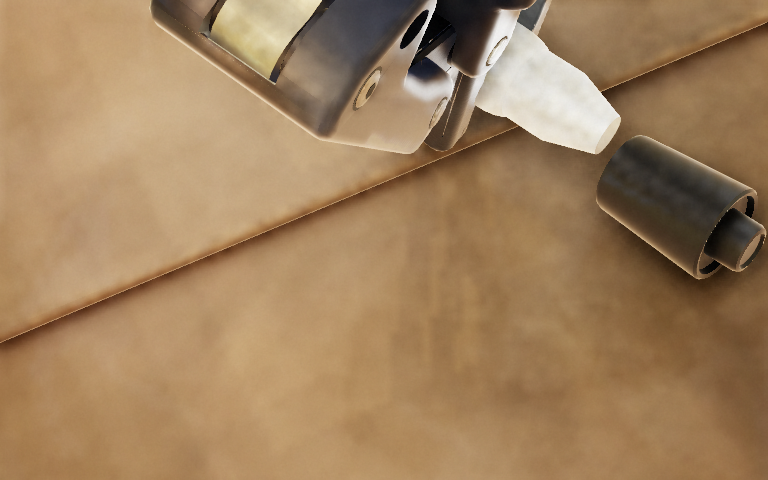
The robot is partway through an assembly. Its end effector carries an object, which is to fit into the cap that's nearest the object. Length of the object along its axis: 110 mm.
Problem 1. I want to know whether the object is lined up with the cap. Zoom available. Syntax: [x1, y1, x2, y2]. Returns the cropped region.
[480, 30, 710, 260]
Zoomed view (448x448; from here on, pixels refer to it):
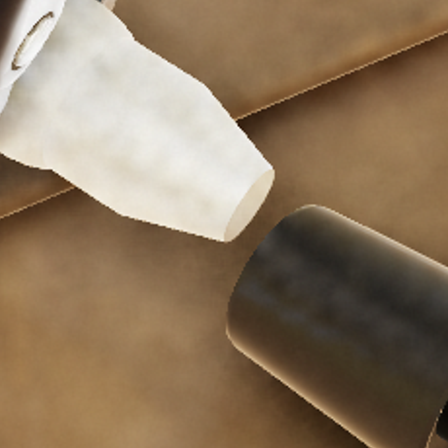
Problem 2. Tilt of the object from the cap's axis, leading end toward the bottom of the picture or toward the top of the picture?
down
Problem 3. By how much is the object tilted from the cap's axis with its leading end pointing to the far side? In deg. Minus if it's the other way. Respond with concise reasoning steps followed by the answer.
Leading end at (249, 205)
20 mm back along its center line: (76, 95)
If it were straight, that would be at (86, 108)
The difference has a component of 18.3 px to the near side
At about 4.92 px/mm, that's 18.3 / 4.92 = 3.7 mm
Its back end leans asin(3.7 / 20) = 11° that way, so its leading end points to the far side
Answer: 11
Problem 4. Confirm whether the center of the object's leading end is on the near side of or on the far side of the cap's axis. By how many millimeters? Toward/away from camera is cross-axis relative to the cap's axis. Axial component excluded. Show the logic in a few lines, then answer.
Leading end at (249, 205), cap at (278, 276)
Gap along the axis ≈ 5.1 mm
Pushed straight in, it lands at (292, 231)
Its miss has a component of 12.0 px to the near side
Scale that way ≈ 4.18 px/mm
Offset = 12.0 / 4.18 = 2.9 mm
Answer: 2.9 mm to the near side
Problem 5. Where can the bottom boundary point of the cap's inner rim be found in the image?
(236, 343)
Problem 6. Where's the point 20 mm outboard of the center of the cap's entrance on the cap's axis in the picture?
(115, 176)
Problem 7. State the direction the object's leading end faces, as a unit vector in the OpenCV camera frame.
[0.77, 0.55, -0.32]
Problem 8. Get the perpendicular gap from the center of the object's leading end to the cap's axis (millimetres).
5.1
